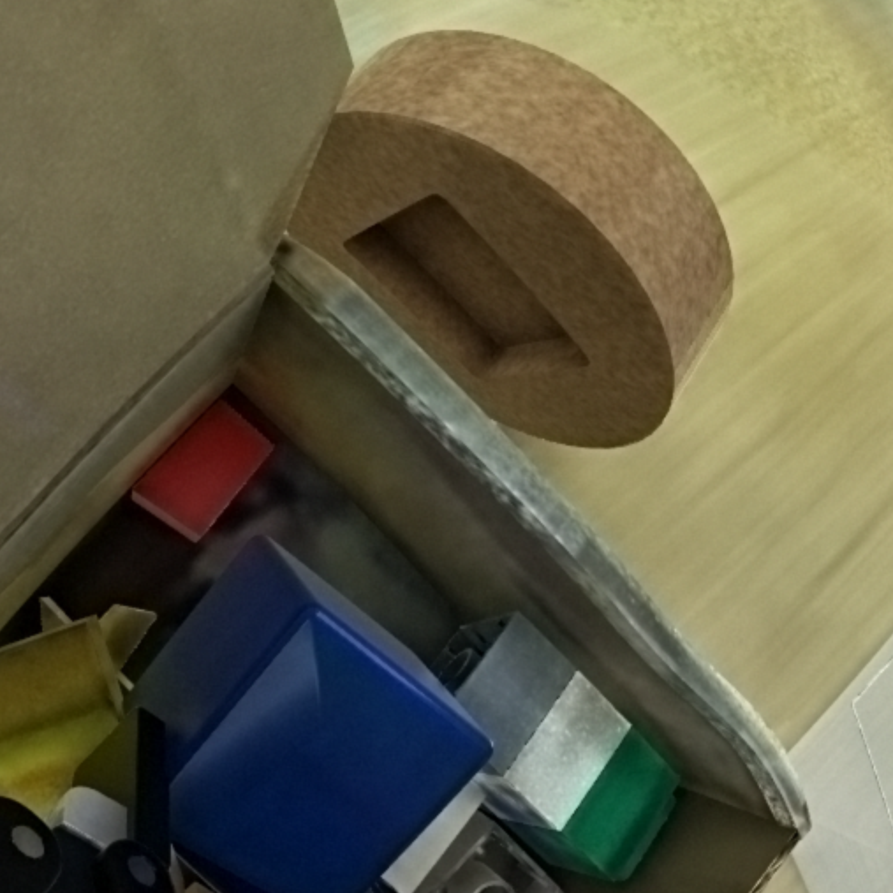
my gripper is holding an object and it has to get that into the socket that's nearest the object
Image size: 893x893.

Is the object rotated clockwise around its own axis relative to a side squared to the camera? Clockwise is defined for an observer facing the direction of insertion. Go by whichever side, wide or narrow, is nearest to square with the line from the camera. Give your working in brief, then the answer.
Across its leading end, its midline runs from (281, 557) to (455, 697)
Square to the camera, that would run from (279, 549) to (469, 715)
So it's rolled about 28° clockwise
Answer: yes
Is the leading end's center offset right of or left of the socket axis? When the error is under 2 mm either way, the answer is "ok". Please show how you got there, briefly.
Leading end at (375, 631), socket at (461, 297)
Gap along the axis ≈ 75.8 mm
Pushed straight in, it lands at (576, 350)
Its miss has a component of 123.9 px right
Scale that way ≈ 4.6 px/mm
Offset = 123.9 / 4.6 = 26.9 mm
Answer: right
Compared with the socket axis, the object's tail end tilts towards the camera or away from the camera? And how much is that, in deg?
away, 13 deg
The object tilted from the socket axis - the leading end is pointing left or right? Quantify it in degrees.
right, 4 deg
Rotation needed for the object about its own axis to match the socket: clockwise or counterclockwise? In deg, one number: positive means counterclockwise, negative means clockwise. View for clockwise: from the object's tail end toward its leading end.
1
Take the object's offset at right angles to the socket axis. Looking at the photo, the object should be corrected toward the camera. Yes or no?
No
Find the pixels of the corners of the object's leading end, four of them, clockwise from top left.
(257, 526), (417, 654), (502, 749), (313, 598)
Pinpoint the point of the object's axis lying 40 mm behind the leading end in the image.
(243, 782)
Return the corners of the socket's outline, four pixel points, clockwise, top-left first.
(338, 243), (437, 191), (594, 366), (477, 380)
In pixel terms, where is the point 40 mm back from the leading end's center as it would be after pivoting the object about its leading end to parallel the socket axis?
(252, 799)
